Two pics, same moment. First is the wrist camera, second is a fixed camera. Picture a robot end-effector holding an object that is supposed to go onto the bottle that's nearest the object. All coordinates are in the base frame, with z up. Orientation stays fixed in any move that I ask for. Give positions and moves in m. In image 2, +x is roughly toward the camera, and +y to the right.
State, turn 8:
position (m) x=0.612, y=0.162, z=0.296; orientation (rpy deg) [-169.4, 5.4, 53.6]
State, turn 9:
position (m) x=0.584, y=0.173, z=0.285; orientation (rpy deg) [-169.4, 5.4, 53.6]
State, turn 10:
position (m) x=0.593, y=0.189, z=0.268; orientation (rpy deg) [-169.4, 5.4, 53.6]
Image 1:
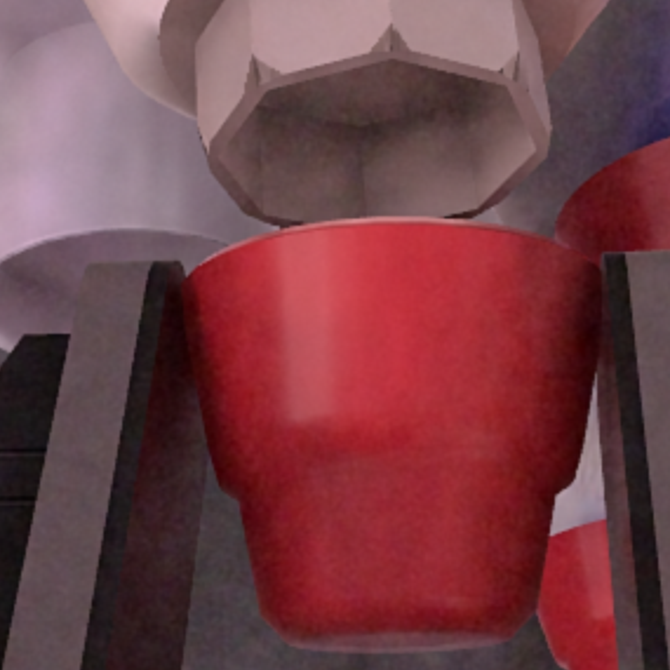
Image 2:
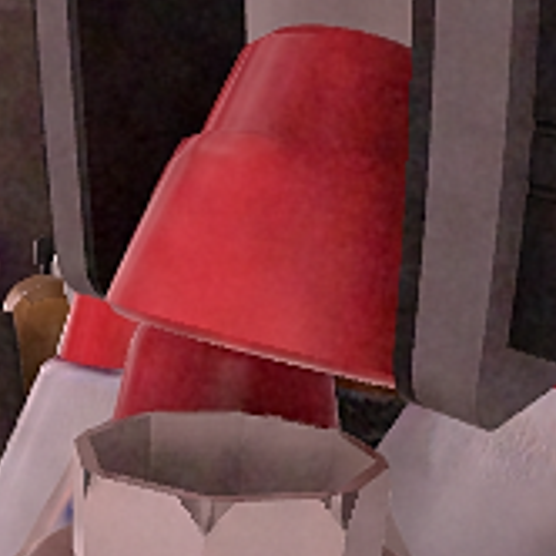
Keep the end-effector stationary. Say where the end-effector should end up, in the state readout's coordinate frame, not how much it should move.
x=0.593, y=0.189, z=0.268
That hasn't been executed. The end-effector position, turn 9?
x=0.584, y=0.173, z=0.285
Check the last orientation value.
[-169.4, 5.4, 53.6]
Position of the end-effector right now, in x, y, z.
x=0.593, y=0.189, z=0.268
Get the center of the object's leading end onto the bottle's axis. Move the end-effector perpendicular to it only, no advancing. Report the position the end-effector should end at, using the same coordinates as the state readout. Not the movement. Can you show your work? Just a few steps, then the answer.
Now at x=0.593, y=0.189, z=0.268
Move by x=0.006, y=-0.005, z=0.000
x: 0.593 + 0.006 = 0.599
y: 0.189 - 0.005 = 0.184
z: 0.268 + 0.000 = 0.268
=> x=0.599, y=0.184, z=0.268
